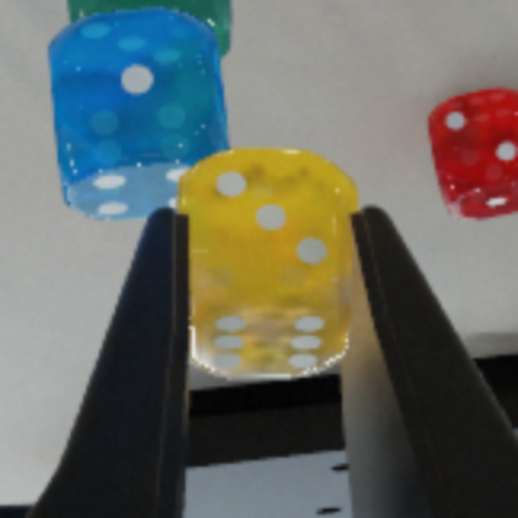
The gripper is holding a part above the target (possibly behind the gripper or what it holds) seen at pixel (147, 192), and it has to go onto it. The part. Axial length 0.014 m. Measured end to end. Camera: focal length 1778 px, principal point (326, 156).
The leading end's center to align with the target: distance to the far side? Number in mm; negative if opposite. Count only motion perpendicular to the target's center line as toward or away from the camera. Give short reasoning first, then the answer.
Leading end at (262, 190), target at (147, 192)
Gap along the axis ≈ 2.3 mm
Pushed straight on, it lands at (259, 164)
Its miss has a component of 14.7 px to the near side
Scale that way ≈ 4.69 px/mm
Offset = 14.7 / 4.69 = 3.1 mm
Answer: 3.1

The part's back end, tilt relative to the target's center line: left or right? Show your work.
Leading end at (262, 190)
10 mm back along its center line: (266, 297)
If it were straight, that would be at (278, 306)
The difference has a component of 11.6 px left
At about 12.72 px/mm, that's 11.6 / 12.72 = 0.9 mm
Its back end leans asin(0.9 / 10) = 5° that way, so its leading end points right
Answer: Left

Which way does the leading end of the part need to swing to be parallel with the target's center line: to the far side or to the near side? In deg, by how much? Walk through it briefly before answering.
If it were straight, the part would be seen about 68° from end-on
It's seen about 57° from end-on
Its back end leans 68 - 57 = 11° to the near side, so its leading end points to the far side
Answer: Near side, 11°

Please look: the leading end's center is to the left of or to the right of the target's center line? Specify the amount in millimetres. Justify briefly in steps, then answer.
Leading end at (262, 190), target at (147, 192)
Gap along the axis ≈ 2.3 mm
Pushed straight on, it lands at (259, 164)
Its miss has a component of 114.4 px right
Scale that way ≈ 12.16 px/mm
Offset = 114.4 / 12.16 = 9.4 mm
Answer: Right, 9.4 mm
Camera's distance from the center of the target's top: 14.8 cm
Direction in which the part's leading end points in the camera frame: [-0.05, -0.83, 0.56]
